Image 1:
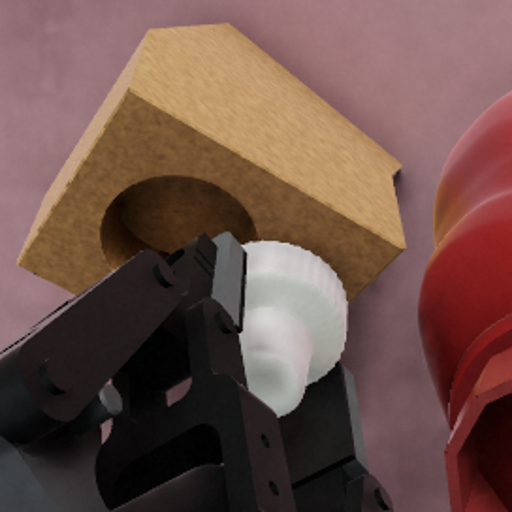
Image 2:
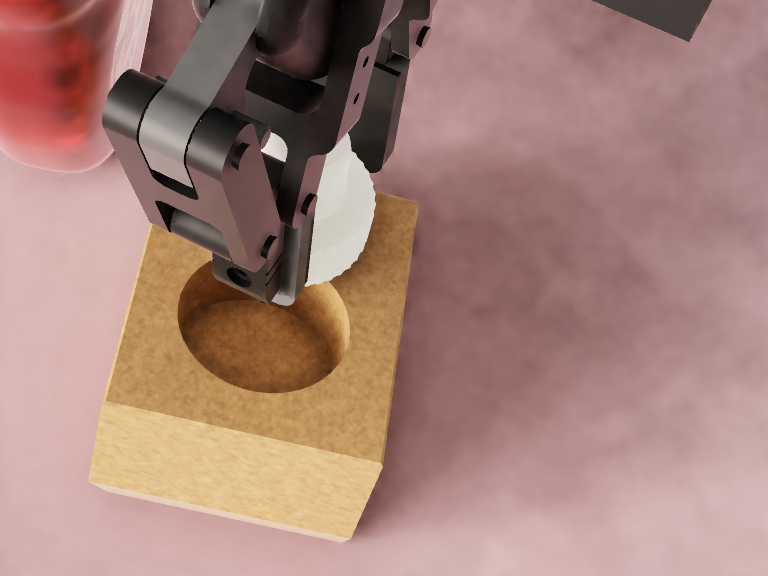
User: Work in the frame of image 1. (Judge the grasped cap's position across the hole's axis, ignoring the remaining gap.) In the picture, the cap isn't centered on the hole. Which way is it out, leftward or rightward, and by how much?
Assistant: Rightward, 26 mm
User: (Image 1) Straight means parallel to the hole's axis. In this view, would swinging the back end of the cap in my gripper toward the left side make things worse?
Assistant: Yes
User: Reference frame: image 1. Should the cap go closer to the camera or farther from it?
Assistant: Closer
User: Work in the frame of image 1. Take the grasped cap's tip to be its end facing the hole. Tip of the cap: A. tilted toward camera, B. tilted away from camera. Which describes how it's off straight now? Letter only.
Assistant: B
